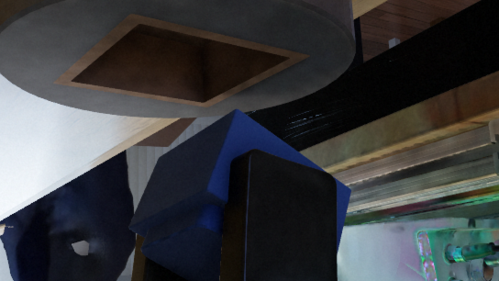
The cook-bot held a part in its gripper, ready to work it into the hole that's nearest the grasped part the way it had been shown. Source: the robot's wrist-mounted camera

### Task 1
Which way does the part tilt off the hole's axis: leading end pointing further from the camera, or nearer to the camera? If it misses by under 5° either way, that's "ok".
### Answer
Further
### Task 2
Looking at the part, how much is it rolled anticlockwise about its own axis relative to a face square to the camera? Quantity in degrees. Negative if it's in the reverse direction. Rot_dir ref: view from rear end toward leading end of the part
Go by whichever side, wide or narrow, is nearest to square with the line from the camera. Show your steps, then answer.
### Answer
Across its leading end, its midline runs from (194,134) to (303,207)
Square to the camera, that would run from (183,150) to (319,195)
So it's rolled about 28° clockwise
Answer: -28
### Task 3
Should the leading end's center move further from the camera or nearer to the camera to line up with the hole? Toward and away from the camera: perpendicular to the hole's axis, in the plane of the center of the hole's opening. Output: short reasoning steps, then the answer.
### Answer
Leading end at (251,172), hole at (177,70)
Gap along the axis ≈ 19.3 mm
Pushed straight in, it lands at (247,89)
Its miss has a component of 21.5 px further from the camera
Scale that way ≈ 1.55 px/mm
Offset = 21.5 / 1.55 = 13.9 mm
Answer: Nearer
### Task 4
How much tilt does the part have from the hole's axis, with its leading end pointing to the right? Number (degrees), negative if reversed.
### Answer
19
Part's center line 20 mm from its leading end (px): (224,252)
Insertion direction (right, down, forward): [-0.04, -0.97, 0.23]
